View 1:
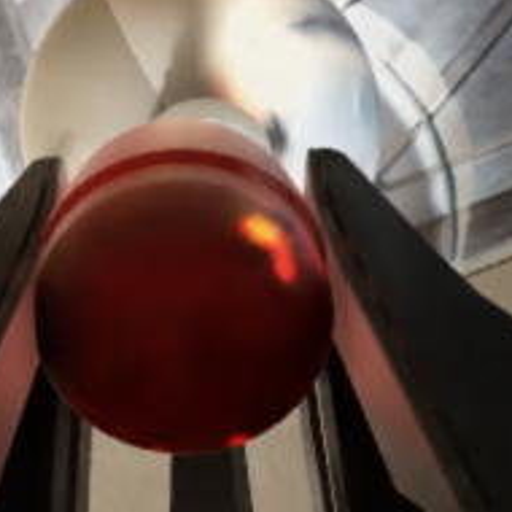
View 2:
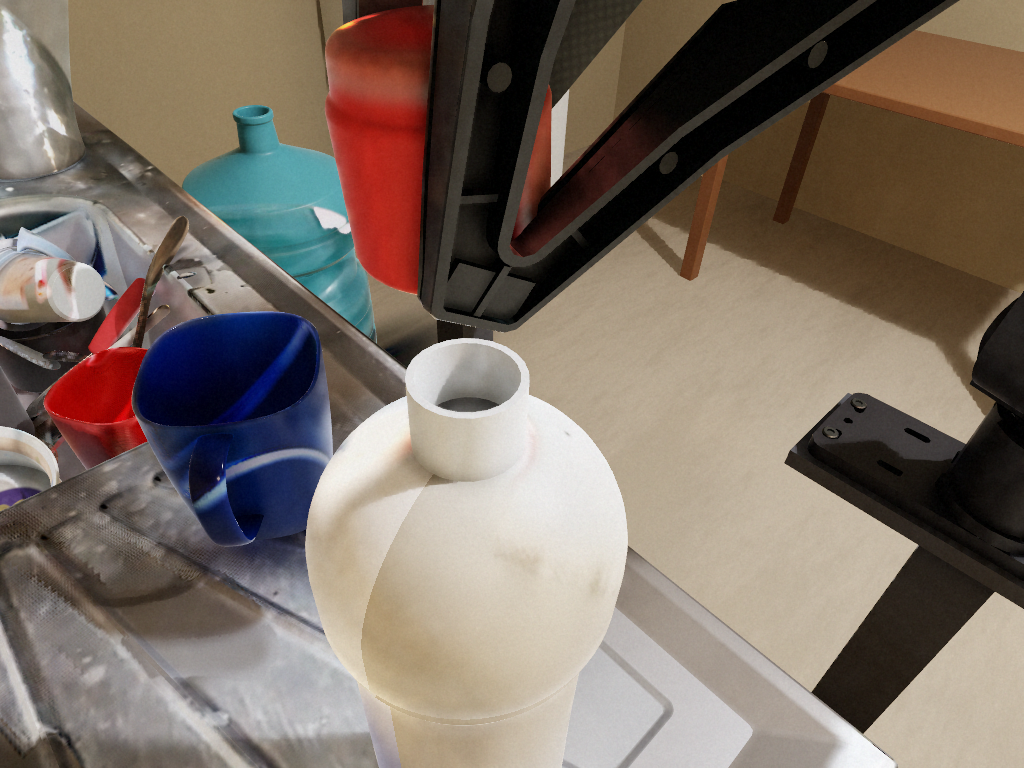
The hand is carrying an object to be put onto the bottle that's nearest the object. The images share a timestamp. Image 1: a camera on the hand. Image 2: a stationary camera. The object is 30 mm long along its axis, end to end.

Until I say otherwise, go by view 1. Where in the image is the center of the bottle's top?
(207, 193)

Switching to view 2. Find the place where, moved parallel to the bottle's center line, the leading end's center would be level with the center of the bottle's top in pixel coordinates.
(458, 391)

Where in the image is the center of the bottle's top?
(467, 375)

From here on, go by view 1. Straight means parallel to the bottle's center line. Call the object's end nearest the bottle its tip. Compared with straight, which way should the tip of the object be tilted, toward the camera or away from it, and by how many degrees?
Toward the camera, 4°

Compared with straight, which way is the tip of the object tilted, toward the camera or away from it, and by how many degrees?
Away from the camera, 4°

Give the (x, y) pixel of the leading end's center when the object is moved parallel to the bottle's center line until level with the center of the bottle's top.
(183, 172)

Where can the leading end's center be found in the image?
(183, 237)

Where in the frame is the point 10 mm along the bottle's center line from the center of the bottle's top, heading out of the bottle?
(209, 213)

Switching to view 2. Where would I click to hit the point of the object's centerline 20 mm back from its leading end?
(439, 109)

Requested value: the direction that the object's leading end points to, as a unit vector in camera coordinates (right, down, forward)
[0.03, 0.74, 0.68]

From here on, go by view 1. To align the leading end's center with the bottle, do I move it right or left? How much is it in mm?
3 mm right

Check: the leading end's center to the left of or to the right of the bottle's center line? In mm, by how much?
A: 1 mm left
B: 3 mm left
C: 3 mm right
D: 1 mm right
B

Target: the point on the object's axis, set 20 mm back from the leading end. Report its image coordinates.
(183, 293)

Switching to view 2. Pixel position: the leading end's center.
(454, 247)

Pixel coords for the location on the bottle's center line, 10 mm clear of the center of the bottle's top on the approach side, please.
(467, 330)

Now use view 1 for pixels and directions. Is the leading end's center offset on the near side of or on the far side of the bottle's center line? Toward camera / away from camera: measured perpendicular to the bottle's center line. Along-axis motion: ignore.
near side

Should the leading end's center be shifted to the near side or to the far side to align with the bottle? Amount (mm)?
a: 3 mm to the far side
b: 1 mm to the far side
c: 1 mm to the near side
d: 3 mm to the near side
a

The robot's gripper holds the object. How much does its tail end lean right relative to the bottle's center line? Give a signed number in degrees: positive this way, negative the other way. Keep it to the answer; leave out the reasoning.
0
